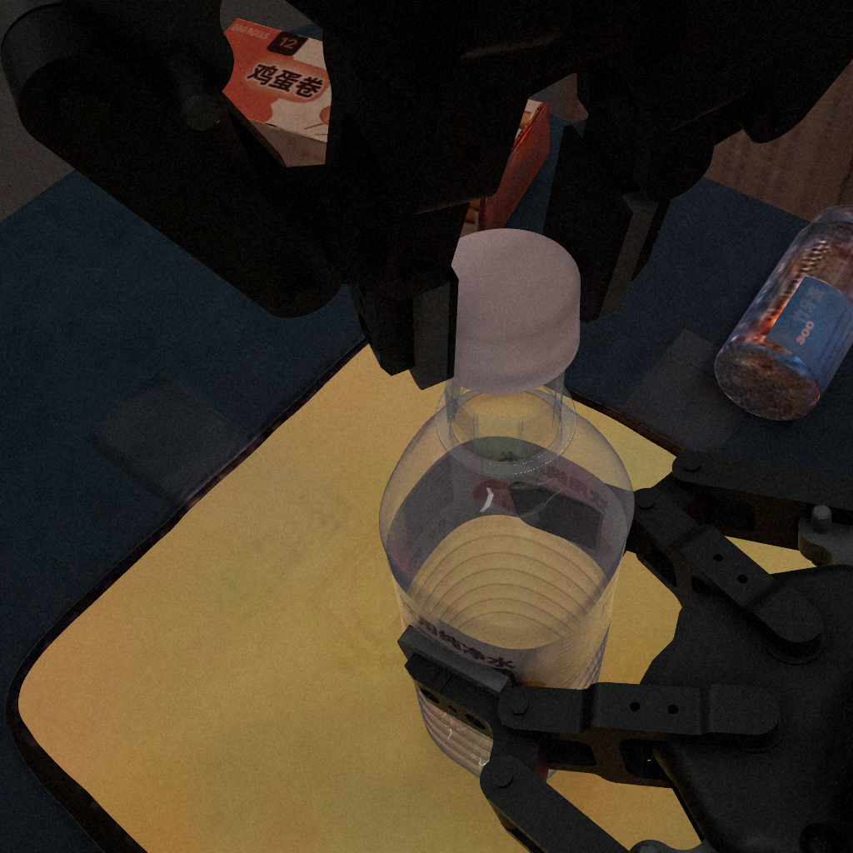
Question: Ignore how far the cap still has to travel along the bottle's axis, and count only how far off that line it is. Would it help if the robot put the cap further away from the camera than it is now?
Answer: No
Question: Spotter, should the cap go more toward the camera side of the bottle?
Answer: Yes
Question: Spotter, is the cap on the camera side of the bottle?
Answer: No
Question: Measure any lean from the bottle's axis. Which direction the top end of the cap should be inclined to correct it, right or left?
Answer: It should be inclined to the right.
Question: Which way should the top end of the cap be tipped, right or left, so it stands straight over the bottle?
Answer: It should be tipped right.
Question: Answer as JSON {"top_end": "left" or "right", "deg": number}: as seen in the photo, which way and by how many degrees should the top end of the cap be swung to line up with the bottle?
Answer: {"top_end": "right", "deg": 2}
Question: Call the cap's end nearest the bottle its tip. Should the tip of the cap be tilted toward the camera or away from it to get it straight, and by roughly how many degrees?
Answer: Away from the camera, 4°
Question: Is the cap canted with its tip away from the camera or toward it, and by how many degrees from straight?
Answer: Tip toward the camera, 4°
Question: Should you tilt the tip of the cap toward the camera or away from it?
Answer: away
